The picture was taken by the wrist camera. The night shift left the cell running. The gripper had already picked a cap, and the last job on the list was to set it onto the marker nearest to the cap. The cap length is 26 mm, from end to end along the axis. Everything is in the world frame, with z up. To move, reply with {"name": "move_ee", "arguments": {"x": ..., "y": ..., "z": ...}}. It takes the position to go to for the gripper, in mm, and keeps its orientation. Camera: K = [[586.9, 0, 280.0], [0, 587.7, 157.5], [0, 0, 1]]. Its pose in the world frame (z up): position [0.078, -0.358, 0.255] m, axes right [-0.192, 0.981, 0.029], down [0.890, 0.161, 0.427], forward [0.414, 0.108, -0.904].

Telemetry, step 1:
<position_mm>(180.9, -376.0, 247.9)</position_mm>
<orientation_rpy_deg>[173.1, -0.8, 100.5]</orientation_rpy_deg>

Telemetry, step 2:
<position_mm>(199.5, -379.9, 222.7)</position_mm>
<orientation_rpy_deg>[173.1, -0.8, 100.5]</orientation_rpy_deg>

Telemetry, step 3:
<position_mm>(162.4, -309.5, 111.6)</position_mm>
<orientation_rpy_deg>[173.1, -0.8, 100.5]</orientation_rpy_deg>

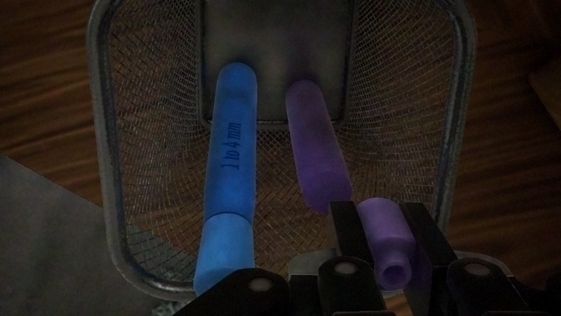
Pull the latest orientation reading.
[173.1, -0.8, 100.5]

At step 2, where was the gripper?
(199.5, -379.9, 222.7)

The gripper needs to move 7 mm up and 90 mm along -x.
{"name": "move_ee", "arguments": {"x": 72.4, "y": -309.5, "z": 118.6}}

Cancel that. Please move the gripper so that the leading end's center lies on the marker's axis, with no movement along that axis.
{"name": "move_ee", "arguments": {"x": 165.4, "y": -321.2, "z": 111.6}}
